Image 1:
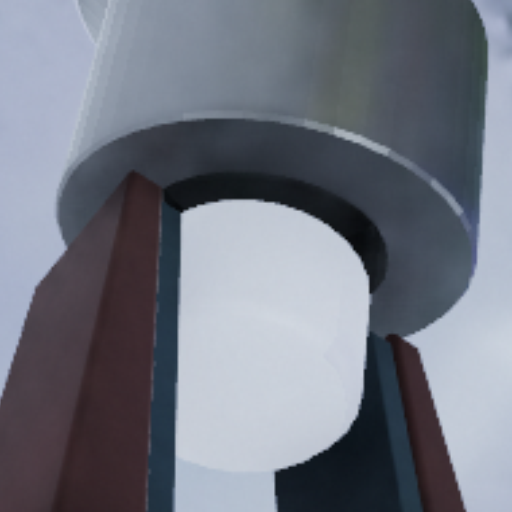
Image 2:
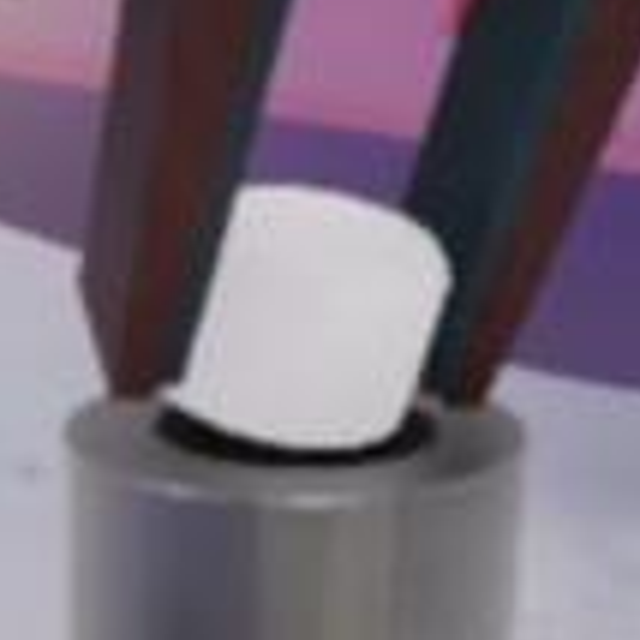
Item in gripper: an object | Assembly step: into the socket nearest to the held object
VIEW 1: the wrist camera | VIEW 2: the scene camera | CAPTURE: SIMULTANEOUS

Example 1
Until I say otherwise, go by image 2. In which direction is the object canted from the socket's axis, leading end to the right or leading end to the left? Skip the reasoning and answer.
Left

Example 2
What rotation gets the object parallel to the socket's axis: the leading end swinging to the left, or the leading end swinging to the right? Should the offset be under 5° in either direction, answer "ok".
Right

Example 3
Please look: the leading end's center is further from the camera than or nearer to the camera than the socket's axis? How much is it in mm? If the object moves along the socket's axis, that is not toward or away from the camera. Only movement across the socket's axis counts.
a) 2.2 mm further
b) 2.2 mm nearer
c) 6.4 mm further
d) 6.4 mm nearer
a

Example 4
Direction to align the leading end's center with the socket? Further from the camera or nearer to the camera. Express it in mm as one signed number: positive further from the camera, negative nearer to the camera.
-2.2

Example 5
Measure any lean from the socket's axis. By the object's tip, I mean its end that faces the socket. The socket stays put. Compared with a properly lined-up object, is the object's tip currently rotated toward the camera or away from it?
The tip is rotated 10° away from the camera.

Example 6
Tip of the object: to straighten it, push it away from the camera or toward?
Toward
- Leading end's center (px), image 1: [252, 289]
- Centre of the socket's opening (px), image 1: [261, 249]
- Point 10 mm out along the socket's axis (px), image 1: [249, 321]
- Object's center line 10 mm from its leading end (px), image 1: [242, 349]
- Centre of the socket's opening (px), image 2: [296, 425]
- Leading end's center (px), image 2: [278, 386]
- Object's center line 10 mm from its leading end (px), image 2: [297, 302]
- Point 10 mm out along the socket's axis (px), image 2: [297, 335]
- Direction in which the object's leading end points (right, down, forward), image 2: [-0.16, 0.95, 0.27]
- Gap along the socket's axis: 3.8 mm
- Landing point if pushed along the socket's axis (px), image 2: [277, 420]
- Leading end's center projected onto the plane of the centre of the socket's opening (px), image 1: [256, 262]
